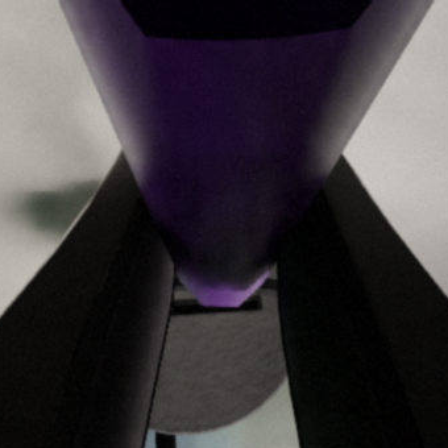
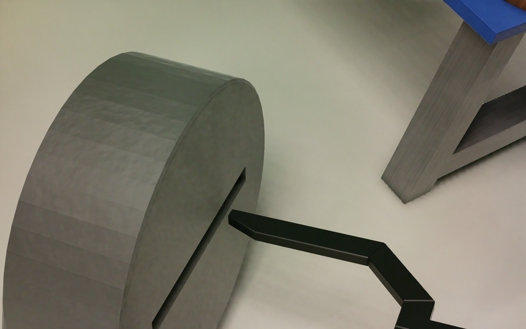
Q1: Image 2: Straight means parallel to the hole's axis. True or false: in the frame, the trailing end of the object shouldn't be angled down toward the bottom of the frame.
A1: False
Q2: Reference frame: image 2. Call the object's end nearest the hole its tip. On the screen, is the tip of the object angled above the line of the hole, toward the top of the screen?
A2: No
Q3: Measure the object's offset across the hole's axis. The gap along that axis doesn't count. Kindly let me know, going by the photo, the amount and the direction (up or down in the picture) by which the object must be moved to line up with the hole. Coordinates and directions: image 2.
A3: Up, 11.7 mm
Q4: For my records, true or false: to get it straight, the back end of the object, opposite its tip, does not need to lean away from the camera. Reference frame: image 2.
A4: False
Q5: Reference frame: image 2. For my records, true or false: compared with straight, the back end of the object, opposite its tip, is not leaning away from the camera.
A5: True
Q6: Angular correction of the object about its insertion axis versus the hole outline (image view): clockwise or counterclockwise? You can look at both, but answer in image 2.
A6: counterclockwise
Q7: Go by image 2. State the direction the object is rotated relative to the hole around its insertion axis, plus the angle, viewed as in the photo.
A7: clockwise, 6.4°
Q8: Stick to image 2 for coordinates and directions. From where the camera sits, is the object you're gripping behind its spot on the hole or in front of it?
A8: In front
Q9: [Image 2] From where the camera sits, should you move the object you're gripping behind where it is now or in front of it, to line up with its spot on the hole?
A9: Behind
